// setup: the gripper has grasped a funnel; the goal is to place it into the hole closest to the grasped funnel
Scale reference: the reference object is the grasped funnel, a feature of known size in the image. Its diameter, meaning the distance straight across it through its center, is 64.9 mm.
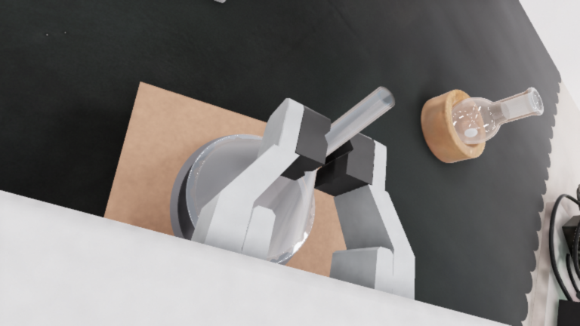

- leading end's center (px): [256, 195]
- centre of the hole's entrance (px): [247, 205]
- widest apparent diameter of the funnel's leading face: 138 px
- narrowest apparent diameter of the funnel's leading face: 123 px
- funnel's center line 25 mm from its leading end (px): [280, 177]
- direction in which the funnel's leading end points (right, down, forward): [-0.47, 0.38, 0.80]
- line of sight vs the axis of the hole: 24 degrees
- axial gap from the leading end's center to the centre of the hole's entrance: 17.7 mm
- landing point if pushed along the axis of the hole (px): [242, 199]
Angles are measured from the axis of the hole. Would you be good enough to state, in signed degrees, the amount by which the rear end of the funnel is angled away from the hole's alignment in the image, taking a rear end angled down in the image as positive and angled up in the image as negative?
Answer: -11°
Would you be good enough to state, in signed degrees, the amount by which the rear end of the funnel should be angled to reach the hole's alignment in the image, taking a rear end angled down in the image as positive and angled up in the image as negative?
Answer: +11°
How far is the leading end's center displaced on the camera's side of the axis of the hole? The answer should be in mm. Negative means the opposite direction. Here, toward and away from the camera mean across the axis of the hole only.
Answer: 2.3
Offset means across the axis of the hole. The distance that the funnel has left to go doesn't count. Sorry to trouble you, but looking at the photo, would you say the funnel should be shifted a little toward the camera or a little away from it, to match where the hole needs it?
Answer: away
